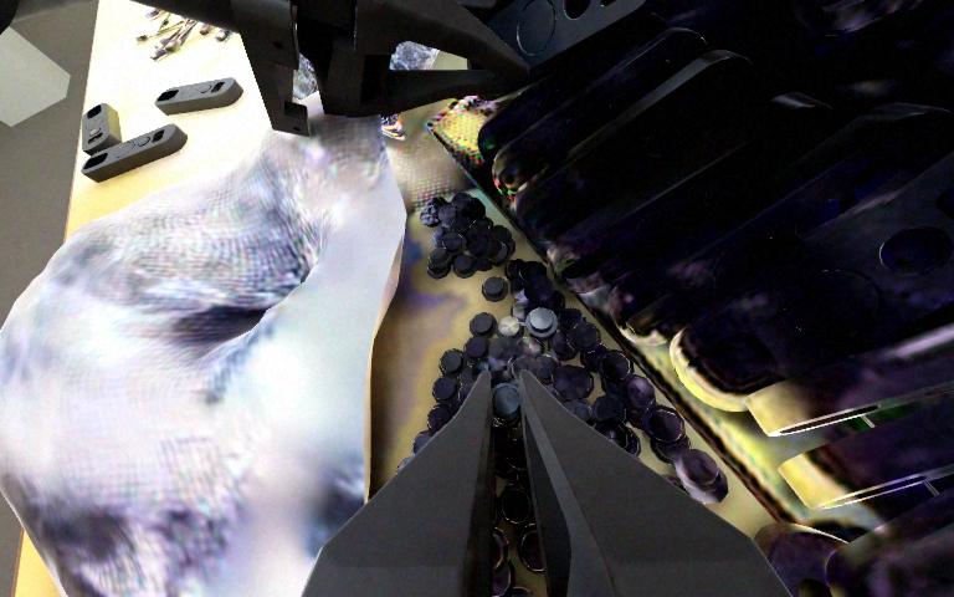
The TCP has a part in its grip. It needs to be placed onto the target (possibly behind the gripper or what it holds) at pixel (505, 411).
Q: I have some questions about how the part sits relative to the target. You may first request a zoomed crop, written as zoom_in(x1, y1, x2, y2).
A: zoom_in(440, 360, 570, 490)
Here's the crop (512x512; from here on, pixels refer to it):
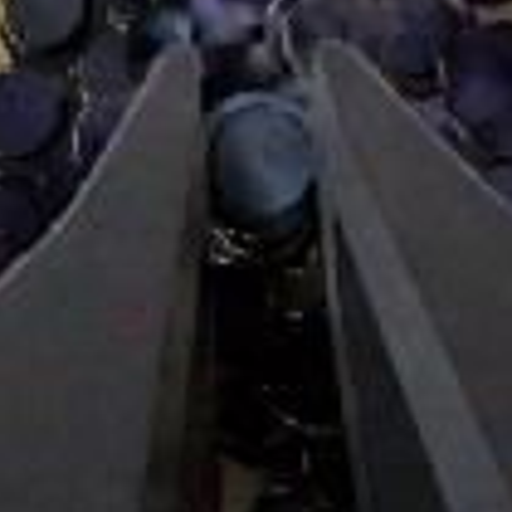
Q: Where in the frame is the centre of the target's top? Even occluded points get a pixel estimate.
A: (258, 203)
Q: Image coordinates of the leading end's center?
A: (259, 164)
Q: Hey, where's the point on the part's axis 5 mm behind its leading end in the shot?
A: (261, 160)
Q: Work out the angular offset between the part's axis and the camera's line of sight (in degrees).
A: 5°
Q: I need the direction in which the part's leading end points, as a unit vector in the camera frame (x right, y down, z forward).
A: [0.05, 0.38, 0.92]
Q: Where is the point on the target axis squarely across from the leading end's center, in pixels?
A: (249, 194)
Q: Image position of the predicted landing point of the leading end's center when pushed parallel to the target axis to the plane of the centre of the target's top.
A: (267, 174)
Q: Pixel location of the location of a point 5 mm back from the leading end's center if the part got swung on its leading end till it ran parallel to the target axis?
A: (252, 155)
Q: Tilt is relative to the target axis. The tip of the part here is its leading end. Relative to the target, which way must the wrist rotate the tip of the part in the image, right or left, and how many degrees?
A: Right, 9 degrees
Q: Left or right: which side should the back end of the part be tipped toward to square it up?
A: Left
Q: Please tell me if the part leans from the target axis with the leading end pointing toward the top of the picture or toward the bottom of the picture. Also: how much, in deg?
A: Up, 4°
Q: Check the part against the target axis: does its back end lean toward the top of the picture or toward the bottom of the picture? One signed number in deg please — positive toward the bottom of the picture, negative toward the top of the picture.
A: 4
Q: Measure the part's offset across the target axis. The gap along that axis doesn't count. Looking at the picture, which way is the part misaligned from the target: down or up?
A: Up
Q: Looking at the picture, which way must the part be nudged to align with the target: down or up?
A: Down
